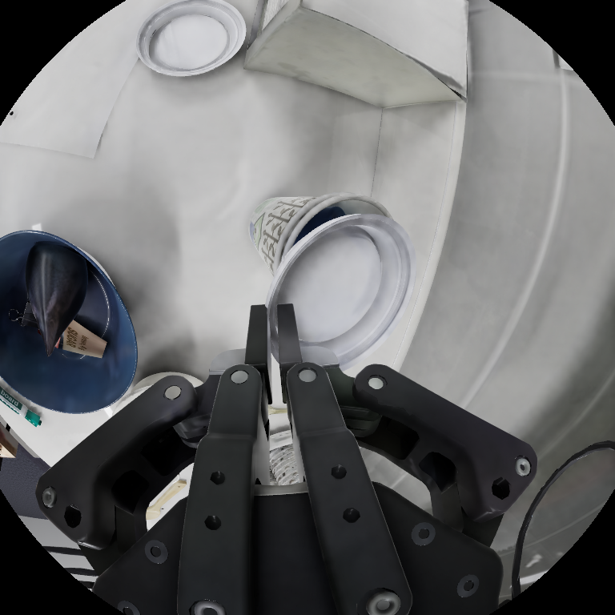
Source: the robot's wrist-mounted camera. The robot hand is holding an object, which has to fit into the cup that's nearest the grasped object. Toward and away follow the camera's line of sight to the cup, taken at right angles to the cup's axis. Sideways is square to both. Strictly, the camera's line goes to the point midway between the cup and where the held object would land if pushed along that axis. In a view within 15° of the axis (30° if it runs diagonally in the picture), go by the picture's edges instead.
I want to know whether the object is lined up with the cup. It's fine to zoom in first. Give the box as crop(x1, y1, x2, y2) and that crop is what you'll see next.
crop(170, 110, 480, 420)
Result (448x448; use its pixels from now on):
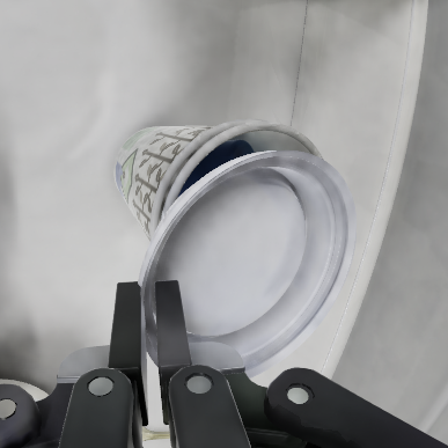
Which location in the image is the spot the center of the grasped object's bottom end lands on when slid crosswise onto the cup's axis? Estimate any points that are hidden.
(276, 239)
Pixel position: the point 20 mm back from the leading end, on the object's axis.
(267, 284)
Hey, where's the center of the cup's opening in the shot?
(259, 228)
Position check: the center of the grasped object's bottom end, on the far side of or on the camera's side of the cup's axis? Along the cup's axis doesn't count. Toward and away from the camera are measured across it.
Camera's side
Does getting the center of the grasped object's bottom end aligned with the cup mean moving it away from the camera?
Yes
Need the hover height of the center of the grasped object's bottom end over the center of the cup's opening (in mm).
11.5 mm
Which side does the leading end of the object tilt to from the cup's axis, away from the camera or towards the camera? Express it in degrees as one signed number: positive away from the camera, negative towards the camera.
-1
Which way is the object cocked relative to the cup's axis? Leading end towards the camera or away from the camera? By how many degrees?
Towards, 1 degree
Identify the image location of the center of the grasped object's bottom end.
(235, 259)
